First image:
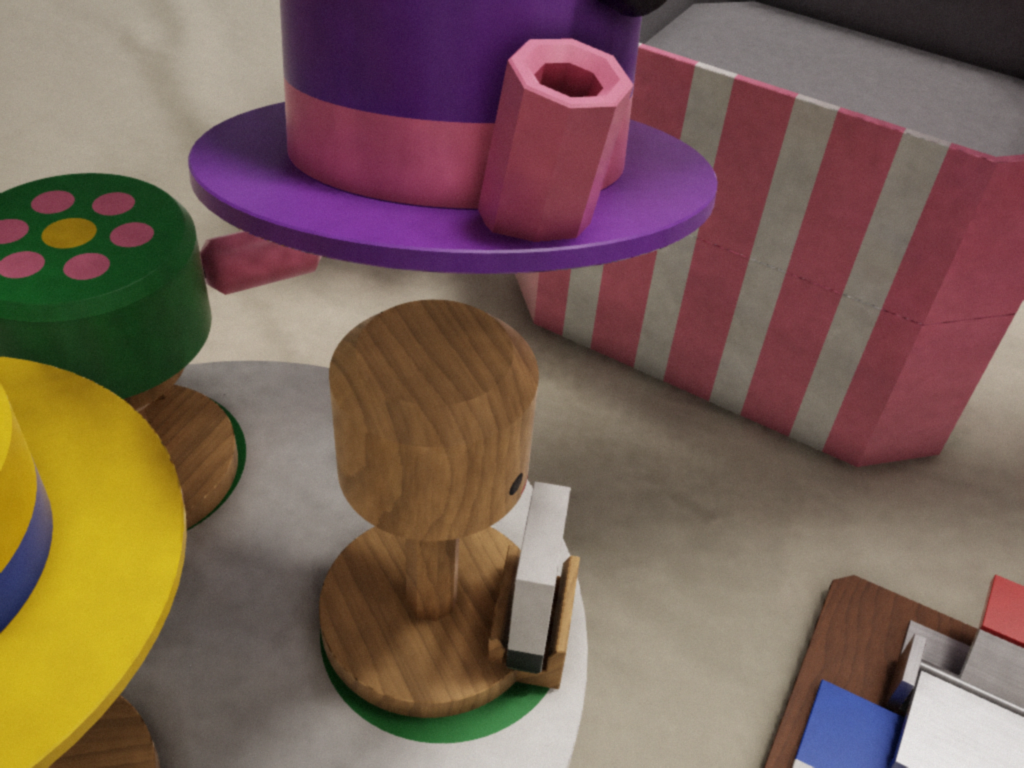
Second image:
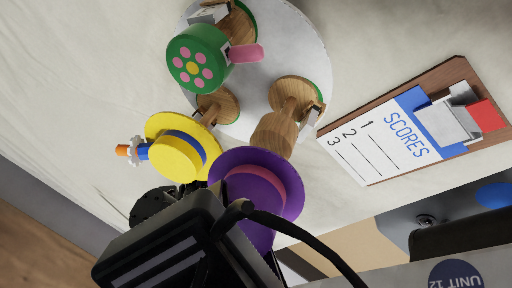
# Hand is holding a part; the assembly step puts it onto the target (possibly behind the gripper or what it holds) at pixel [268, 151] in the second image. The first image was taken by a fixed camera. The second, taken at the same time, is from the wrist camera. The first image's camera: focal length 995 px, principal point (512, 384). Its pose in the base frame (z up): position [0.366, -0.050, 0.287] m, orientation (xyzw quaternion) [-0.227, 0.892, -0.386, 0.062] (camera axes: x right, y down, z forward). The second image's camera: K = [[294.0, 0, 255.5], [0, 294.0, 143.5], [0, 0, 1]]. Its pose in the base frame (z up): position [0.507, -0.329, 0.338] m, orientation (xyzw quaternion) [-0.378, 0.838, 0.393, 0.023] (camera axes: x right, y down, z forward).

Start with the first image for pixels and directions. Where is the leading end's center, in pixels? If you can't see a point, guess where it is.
(457, 172)
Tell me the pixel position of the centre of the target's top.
(435, 349)
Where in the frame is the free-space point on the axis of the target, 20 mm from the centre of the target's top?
(436, 259)
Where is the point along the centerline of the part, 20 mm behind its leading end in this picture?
(461, 32)
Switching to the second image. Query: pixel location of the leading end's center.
(255, 189)
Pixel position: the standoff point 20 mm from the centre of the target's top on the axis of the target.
(260, 167)
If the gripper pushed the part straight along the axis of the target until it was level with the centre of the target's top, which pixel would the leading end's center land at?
(270, 155)
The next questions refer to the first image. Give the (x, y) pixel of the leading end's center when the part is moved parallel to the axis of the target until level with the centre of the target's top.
(451, 363)
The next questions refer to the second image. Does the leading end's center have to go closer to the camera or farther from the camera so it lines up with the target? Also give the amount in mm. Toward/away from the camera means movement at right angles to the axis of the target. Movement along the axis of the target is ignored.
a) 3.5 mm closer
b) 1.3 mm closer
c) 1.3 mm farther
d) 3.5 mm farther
a
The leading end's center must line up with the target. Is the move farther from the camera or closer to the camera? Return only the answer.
closer
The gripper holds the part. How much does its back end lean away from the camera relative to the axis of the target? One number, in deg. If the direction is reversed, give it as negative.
-14.5
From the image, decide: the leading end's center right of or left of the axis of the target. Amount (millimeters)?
right, 3.2 mm
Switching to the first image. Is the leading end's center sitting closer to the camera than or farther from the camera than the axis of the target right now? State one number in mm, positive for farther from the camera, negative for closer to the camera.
-3.7
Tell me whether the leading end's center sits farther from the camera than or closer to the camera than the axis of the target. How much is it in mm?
closer, 3.7 mm
